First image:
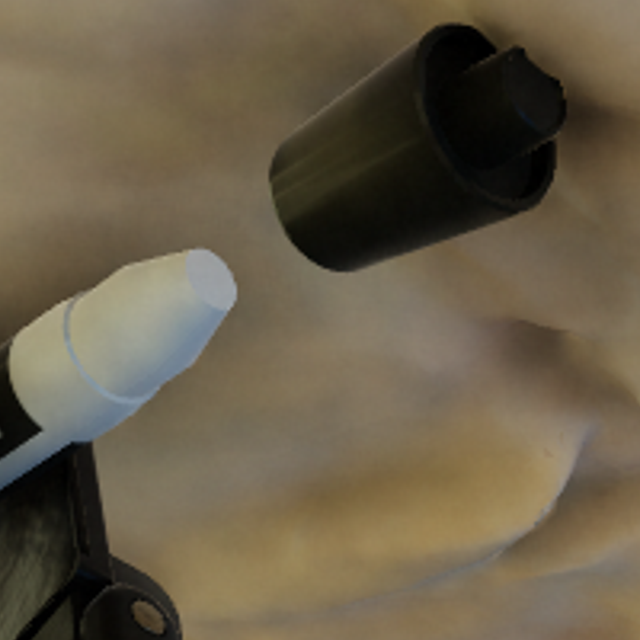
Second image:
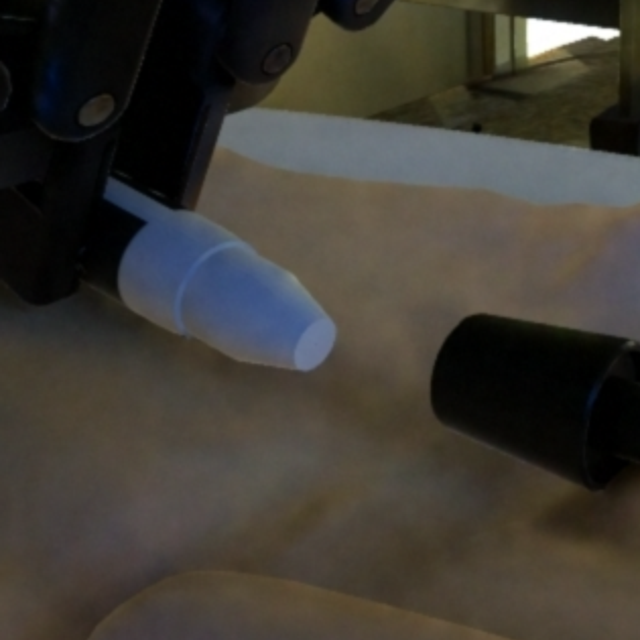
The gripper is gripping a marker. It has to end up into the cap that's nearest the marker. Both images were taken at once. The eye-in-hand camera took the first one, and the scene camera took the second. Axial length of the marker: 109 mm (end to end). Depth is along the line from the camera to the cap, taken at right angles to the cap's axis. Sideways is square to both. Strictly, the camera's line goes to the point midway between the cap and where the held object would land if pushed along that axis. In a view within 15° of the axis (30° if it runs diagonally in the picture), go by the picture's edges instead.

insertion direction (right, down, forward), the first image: [0.62, -0.33, -0.71]
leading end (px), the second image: [315, 344]
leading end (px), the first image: [211, 278]

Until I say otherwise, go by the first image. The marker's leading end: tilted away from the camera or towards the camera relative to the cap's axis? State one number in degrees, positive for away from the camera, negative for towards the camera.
10

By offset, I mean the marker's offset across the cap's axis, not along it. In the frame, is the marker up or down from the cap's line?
It's down from the line in the frame.

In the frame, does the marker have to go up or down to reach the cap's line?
It has to go up in the frame.
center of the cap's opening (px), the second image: [466, 370]
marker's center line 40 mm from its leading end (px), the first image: [10, 418]
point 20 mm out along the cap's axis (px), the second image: [347, 335]
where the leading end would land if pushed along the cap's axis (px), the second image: [453, 387]

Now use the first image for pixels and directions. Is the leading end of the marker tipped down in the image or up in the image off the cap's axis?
up
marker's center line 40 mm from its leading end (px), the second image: [113, 232]
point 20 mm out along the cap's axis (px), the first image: [207, 264]
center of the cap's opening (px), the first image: [325, 202]

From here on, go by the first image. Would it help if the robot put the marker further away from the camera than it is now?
No
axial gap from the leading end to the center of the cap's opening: 23 mm
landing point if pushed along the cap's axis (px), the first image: [346, 208]

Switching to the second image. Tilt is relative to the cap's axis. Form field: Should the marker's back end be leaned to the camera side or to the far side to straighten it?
The back end should be leaned 6° to the far side.

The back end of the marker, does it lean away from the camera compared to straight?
No
